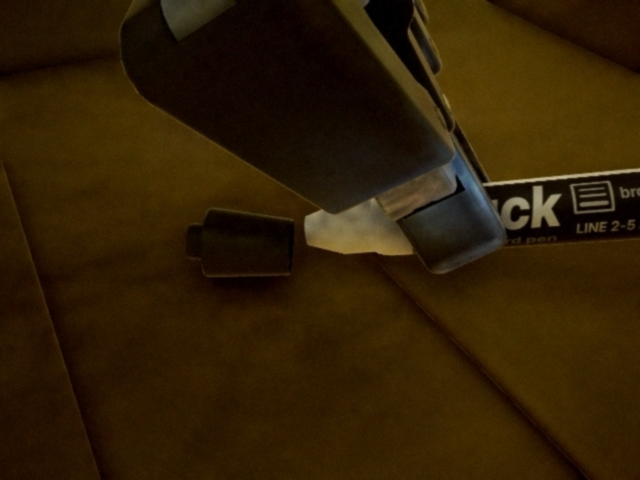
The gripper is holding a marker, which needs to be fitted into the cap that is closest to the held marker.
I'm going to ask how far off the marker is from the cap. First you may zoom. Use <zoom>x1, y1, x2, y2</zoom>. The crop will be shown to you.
<zoom>280, 170, 420, 310</zoom>
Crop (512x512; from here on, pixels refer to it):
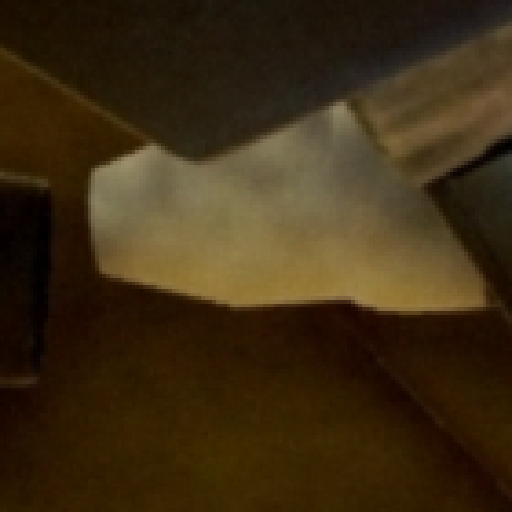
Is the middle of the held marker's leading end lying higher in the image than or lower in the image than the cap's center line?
higher
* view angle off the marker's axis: 80.0°
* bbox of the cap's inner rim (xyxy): [27, 184, 47, 379]
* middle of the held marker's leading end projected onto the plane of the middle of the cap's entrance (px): [45, 218]
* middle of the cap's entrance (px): [37, 281]
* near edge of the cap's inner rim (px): [29, 282]
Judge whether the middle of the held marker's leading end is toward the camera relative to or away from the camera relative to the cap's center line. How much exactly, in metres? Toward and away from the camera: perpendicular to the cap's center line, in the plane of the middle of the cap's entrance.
Can't tell exactly from this view: probably between 0.0030 m toward and 0.0110 m away. I'd look again from closer, or from another side.
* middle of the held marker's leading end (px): [99, 221]
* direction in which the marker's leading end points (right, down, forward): [-0.99, 0.08, 0.15]
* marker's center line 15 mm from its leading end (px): [296, 206]
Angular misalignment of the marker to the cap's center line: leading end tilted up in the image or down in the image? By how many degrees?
down, 7.8°
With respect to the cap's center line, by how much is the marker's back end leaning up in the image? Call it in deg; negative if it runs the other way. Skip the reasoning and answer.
7.8
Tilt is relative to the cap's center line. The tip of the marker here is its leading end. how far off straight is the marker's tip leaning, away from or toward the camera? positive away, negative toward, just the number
+7.0°
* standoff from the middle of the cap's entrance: 0.0042 m
